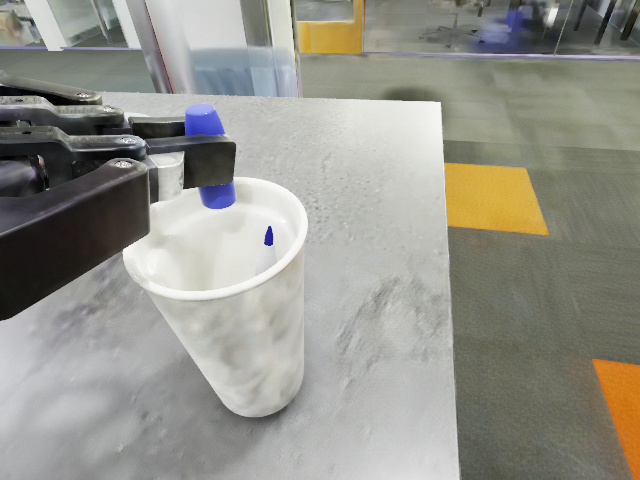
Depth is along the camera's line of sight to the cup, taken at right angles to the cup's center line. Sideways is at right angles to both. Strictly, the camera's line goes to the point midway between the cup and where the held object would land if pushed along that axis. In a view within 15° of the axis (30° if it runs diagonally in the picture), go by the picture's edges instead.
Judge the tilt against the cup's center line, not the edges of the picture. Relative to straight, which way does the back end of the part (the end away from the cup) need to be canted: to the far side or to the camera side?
Far side
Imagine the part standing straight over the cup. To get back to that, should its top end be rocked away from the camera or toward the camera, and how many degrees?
Away from the camera, 3.1 degrees.
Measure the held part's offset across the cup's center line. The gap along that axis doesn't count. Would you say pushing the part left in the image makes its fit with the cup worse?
No
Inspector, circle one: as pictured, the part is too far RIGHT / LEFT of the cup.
Right
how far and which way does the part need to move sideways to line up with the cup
4.7 mm left
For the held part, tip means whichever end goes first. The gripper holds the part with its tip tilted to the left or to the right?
The tip is tilted to the left.
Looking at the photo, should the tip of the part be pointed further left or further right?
It should be pointed further right.
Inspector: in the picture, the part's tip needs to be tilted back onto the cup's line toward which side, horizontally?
Right
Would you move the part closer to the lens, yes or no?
Yes
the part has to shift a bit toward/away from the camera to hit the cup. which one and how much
toward, 16.7 mm
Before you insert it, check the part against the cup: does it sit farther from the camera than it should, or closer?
Farther
